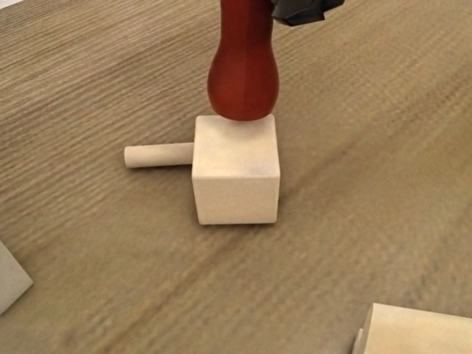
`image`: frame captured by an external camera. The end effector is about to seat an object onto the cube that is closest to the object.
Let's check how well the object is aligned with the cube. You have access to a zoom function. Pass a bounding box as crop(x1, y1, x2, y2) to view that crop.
crop(80, 0, 340, 260)
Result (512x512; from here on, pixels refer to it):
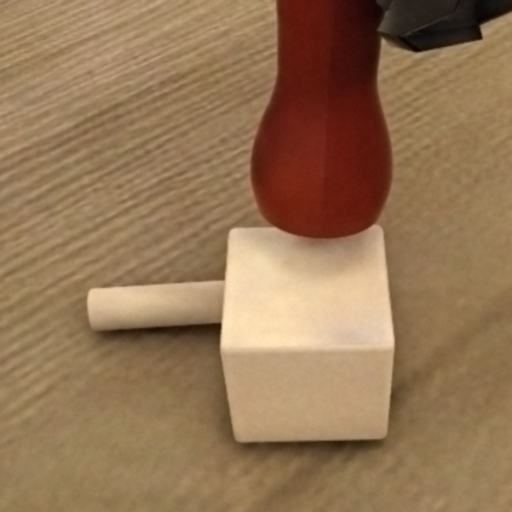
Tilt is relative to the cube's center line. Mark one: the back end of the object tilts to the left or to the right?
right
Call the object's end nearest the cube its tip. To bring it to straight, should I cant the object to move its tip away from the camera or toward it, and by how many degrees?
Tip away from the camera, 7°
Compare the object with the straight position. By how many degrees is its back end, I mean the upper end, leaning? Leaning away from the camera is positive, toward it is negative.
+7°
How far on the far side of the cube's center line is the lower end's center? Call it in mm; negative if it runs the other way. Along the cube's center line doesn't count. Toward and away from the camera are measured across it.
11.8
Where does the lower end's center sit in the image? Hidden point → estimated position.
x=319, y=205
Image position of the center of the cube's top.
x=306, y=278
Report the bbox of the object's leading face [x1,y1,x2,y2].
[255, 173, 383, 241]
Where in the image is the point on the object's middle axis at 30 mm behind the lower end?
x=329, y=37
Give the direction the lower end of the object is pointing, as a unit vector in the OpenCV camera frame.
[-0.04, 0.75, 0.66]
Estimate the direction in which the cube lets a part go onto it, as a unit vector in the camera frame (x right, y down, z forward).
[0.02, 0.66, 0.75]
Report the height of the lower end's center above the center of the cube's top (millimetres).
6.6 mm
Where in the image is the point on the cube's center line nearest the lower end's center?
x=305, y=250
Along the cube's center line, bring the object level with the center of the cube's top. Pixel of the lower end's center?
x=319, y=233
